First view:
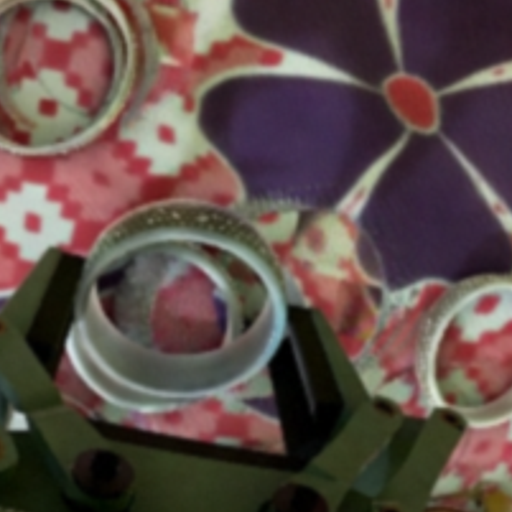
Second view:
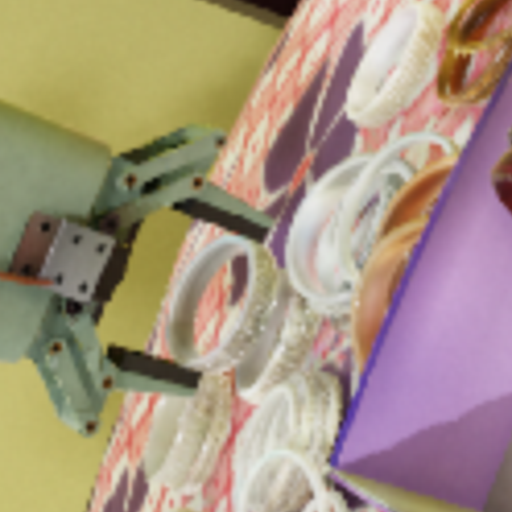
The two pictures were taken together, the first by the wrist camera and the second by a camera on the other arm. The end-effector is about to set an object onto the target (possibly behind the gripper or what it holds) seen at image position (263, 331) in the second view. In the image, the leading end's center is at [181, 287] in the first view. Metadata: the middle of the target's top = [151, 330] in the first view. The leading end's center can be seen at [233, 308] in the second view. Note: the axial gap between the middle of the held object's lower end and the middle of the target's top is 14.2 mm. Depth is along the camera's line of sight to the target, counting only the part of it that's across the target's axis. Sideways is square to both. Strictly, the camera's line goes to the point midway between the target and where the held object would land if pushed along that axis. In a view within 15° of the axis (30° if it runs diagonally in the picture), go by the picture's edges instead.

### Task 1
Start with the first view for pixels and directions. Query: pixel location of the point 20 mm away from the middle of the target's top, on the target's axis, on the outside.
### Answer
[148, 347]
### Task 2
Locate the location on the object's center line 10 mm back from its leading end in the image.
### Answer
[180, 305]
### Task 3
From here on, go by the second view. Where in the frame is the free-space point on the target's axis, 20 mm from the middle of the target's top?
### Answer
[228, 322]
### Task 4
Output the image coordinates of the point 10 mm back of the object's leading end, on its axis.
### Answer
[220, 303]
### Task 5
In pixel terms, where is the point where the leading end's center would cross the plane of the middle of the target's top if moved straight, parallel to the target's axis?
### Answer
[257, 314]
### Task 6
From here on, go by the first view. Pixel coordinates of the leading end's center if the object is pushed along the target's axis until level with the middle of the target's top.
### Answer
[181, 279]
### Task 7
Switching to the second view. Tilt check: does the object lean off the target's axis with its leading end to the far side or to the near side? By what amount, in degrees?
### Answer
far side, 23 degrees
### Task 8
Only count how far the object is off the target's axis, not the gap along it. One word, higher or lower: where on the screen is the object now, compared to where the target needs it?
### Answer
higher
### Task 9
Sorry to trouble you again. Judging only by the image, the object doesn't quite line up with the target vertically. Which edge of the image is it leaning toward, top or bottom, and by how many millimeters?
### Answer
Top, 7 mm
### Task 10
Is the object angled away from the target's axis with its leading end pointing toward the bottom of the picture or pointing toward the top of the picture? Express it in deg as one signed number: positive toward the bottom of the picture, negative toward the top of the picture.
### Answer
2
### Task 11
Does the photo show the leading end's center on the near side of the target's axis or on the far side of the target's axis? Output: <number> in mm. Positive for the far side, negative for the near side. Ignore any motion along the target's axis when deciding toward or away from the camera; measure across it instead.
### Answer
20
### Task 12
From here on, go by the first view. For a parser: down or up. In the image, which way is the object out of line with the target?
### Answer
up
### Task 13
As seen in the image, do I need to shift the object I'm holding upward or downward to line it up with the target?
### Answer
downward
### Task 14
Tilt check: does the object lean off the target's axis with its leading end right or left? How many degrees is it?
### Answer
right, 2 degrees
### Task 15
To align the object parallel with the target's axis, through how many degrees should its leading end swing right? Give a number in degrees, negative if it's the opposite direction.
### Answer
-2
